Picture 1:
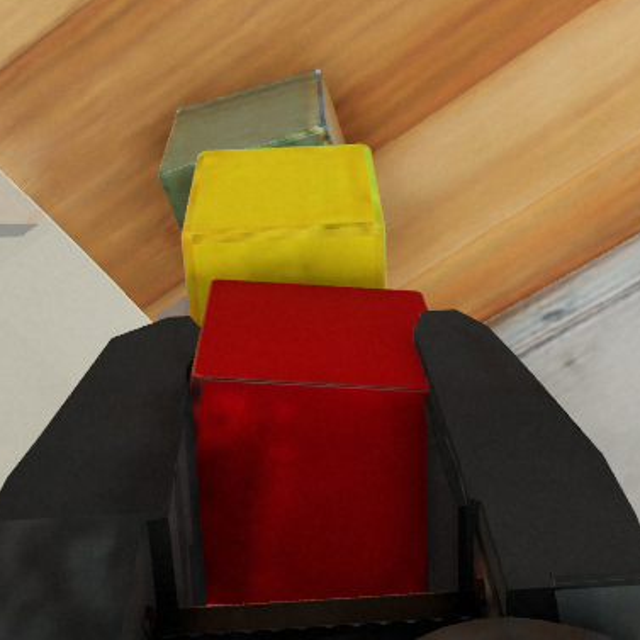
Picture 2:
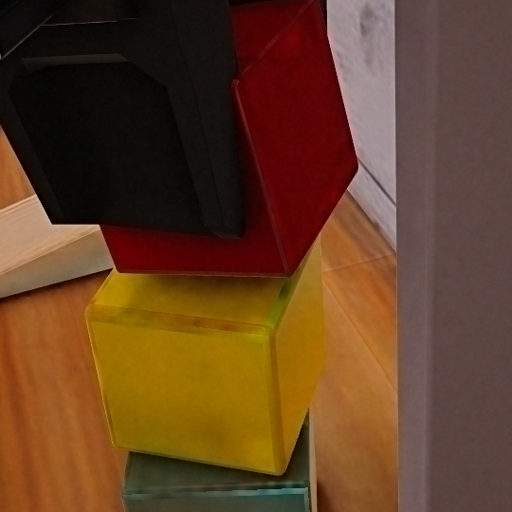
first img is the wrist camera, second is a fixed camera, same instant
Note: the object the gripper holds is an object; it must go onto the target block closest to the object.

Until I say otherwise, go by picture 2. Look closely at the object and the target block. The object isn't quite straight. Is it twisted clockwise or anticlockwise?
clockwise
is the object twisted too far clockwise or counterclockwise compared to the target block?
clockwise
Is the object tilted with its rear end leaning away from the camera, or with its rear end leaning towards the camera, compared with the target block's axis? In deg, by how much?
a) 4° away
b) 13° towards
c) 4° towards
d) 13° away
a
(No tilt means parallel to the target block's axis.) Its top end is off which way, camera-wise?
Away from the camera.
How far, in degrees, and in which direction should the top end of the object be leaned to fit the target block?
10° to the right
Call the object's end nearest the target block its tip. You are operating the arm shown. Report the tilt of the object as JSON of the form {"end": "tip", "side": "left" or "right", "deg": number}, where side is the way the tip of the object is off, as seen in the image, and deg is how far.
{"end": "tip", "side": "right", "deg": 10}
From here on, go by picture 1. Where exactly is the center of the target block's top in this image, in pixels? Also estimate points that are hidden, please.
(288, 318)
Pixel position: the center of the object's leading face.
(309, 377)
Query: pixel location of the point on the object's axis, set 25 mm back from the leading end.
(312, 479)
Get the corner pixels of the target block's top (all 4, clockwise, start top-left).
(179, 235), (387, 226), (388, 395), (196, 404)
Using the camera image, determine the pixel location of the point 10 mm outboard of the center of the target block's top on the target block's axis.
(288, 361)
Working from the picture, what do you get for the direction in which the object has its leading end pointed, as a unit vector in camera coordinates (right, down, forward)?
[-0.03, -0.19, 0.98]
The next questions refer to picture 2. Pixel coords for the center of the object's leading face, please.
(242, 221)
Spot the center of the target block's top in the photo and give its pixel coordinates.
(206, 262)
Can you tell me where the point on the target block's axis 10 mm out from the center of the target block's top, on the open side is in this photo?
(199, 207)
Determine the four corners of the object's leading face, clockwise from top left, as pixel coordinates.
(204, 173), (360, 168), (290, 281), (117, 276)
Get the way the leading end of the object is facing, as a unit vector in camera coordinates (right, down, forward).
[0.26, 0.84, 0.47]
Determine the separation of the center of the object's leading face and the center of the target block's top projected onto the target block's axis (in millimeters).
6 mm
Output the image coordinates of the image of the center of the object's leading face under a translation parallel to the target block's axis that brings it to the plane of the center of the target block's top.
(246, 256)
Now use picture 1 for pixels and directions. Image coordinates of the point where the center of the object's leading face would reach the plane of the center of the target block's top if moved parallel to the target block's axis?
(309, 349)
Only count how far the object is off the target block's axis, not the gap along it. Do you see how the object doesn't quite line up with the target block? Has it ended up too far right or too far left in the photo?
It's ended up too far right.
